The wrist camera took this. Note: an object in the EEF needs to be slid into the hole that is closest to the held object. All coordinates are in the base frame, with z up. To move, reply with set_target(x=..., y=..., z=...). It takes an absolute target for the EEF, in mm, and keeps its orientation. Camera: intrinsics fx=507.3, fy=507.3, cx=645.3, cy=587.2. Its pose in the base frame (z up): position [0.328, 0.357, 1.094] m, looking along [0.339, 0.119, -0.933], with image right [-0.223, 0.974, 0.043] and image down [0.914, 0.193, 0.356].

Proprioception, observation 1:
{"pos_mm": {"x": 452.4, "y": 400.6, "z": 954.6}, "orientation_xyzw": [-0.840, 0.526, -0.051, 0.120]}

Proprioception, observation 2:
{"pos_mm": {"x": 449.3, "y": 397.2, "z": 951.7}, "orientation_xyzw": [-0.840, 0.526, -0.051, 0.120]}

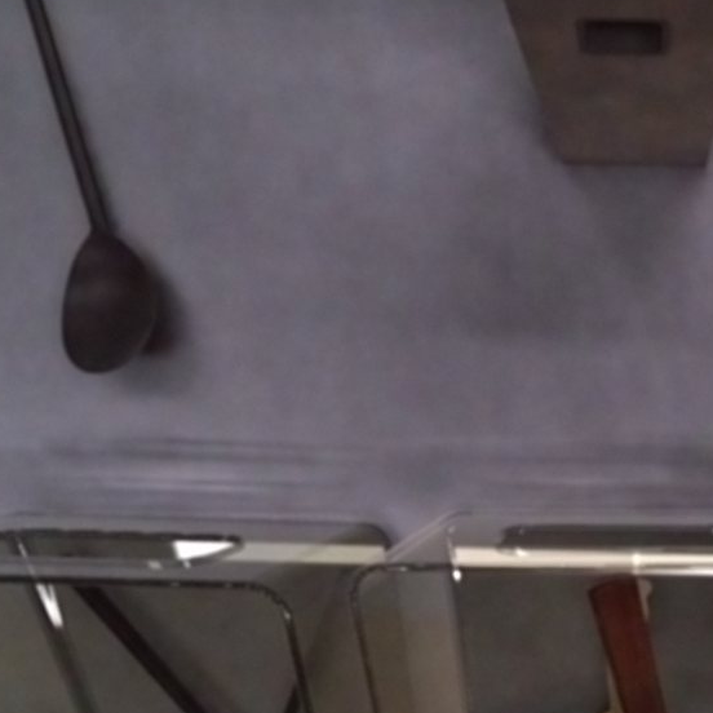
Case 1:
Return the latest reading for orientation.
[-0.840, 0.526, -0.051, 0.120]
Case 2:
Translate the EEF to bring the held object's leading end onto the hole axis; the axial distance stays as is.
set_target(x=448.3, y=401.7, z=956.7)
